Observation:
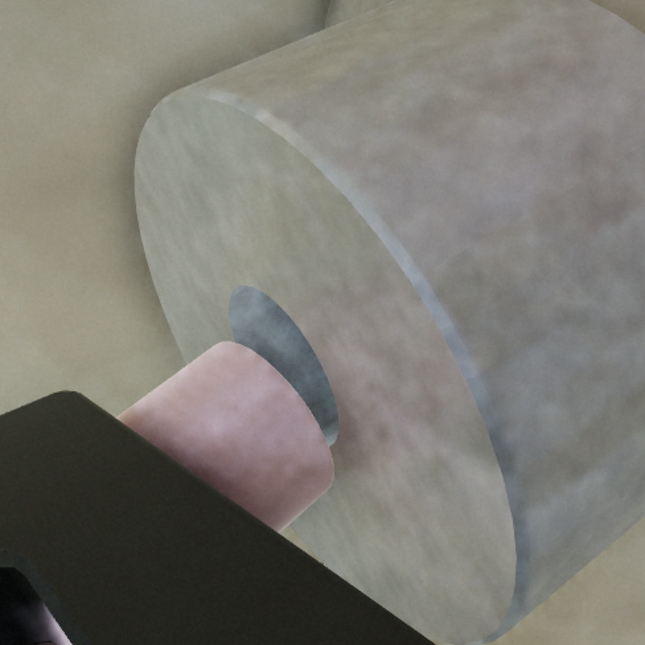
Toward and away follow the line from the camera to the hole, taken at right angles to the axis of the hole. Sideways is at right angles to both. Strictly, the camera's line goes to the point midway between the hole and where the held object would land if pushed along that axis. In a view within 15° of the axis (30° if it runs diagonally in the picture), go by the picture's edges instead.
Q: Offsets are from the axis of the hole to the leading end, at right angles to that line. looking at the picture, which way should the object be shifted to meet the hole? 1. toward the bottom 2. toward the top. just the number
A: 2

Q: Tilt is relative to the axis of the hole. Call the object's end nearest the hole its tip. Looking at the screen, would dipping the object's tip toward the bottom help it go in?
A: Yes

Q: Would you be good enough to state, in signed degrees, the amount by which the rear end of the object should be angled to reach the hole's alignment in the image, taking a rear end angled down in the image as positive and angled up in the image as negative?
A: -6.7°
